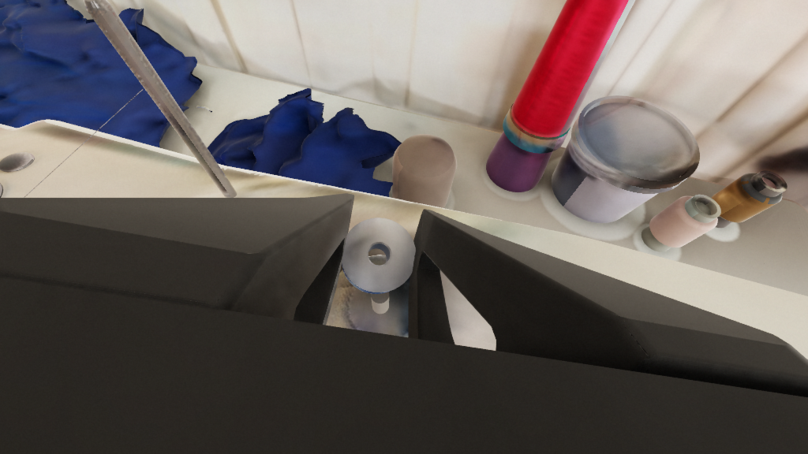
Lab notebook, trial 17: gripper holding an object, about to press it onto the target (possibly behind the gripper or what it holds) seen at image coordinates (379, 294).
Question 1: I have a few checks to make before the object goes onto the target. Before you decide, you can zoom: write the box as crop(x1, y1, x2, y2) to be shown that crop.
crop(310, 210, 440, 340)
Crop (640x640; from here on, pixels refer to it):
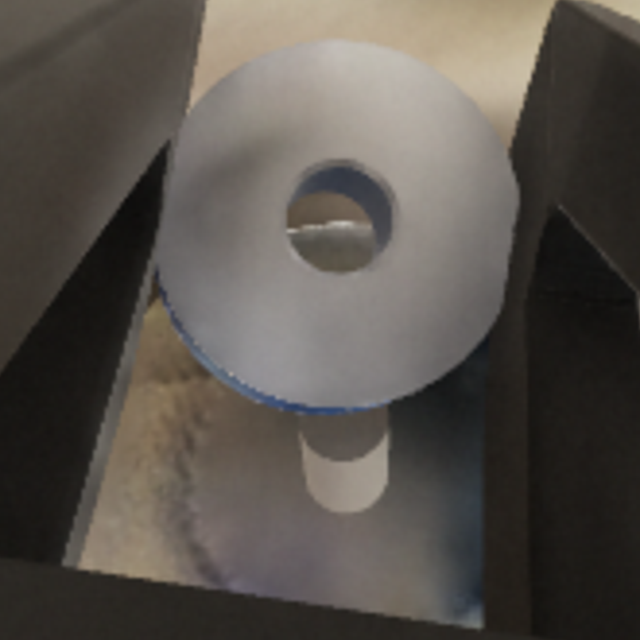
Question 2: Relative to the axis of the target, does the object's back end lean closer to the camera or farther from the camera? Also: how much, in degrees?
16° closer
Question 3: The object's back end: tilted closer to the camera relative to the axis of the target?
Yes
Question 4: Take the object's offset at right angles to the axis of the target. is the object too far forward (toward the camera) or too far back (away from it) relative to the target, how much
too far back, 9.4 mm
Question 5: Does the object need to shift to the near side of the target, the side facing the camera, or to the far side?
near
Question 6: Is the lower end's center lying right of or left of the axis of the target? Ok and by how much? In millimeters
0.4 mm left
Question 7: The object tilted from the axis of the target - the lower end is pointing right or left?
Left
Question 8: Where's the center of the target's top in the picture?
(343, 417)
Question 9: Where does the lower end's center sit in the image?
(325, 240)
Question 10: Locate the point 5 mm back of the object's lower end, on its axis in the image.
(333, 228)
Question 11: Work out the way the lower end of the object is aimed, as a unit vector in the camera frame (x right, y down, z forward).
[-0.17, 0.23, 0.96]
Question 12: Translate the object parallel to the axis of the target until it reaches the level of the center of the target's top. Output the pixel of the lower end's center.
(327, 276)
